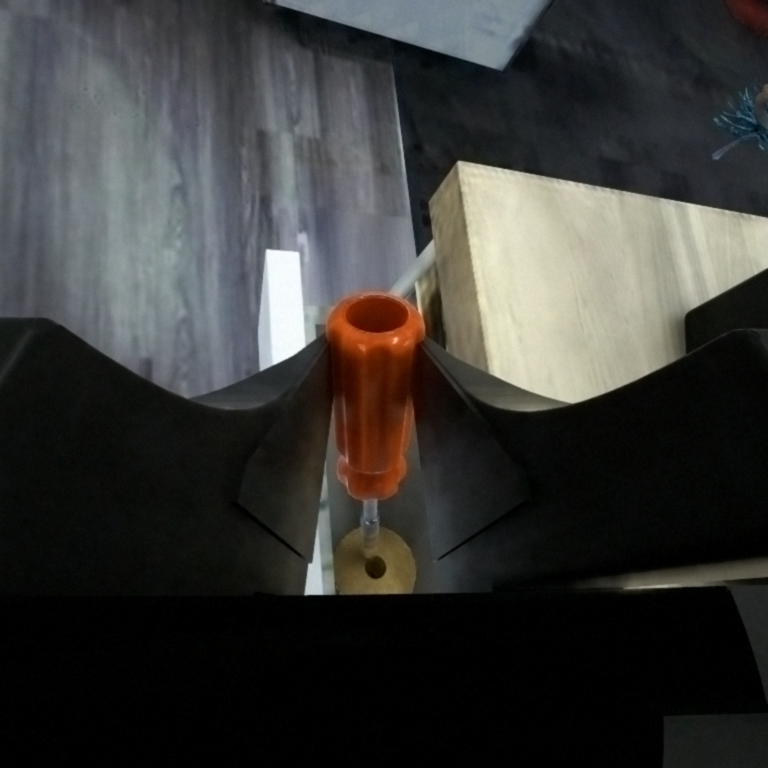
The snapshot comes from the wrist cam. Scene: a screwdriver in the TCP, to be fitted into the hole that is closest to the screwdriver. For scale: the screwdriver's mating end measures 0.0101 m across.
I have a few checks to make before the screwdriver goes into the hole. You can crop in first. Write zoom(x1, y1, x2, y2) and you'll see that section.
zoom(310, 510, 410, 610)
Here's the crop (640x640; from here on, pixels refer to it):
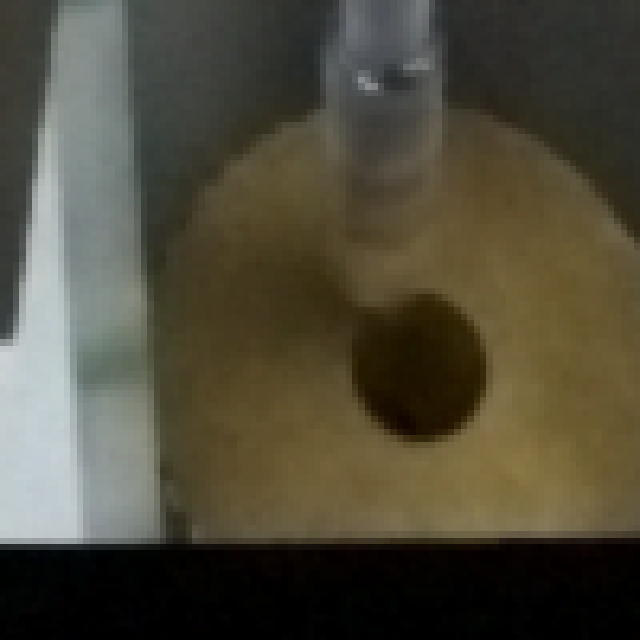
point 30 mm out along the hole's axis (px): (494, 249)
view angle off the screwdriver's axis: 20 degrees
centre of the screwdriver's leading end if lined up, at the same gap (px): (423, 358)
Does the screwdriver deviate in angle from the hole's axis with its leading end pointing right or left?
right
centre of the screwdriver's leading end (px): (377, 308)
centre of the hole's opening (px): (419, 364)
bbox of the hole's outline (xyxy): [350, 292, 487, 440]
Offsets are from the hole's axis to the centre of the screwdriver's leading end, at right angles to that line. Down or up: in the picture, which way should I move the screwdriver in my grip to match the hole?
down
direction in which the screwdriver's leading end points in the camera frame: [-0.04, 0.70, 0.72]
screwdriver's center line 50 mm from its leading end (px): (382, 90)
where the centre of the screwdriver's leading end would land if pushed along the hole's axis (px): (373, 315)
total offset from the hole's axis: 0.6 cm
